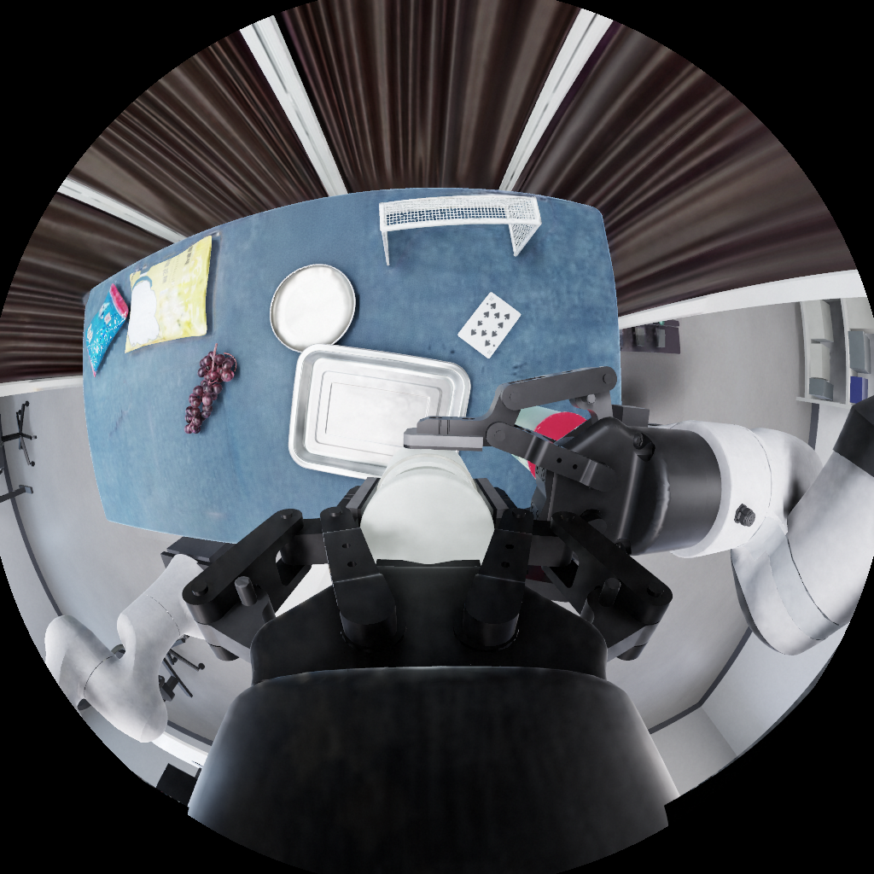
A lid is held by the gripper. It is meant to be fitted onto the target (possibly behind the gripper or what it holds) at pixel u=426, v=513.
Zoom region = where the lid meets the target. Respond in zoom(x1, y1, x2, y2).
zoom(340, 450, 530, 640)
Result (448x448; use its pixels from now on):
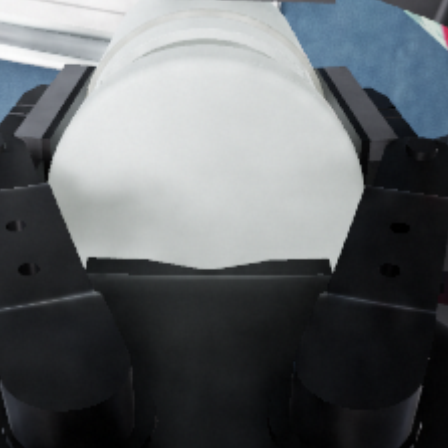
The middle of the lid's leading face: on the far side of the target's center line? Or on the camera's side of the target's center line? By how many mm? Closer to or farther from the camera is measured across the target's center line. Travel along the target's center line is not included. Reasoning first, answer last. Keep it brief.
Leading end at (205, 190), target at (205, 148)
Gap along the axis ≈ 5.4 mm
Pushed straight on, it lands at (205, 176)
Its miss has a component of 27.9 px away from the camera
Scale that way ≈ 4.91 px/mm
Offset = 27.9 / 4.91 = 5.7 mm
=> 5.7 mm to the far side
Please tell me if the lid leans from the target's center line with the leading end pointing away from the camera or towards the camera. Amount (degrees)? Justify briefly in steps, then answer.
If it were straight, the lid would be seen about 28° from end-on
It's seen about 23° from end-on
Its back end leans 28 - 23 = 5° towards the camera, so its leading end points away from the camera
=> 5° away
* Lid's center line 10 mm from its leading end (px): (205, 213)
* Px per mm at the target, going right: 5.5
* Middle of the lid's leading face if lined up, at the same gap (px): (205, 161)
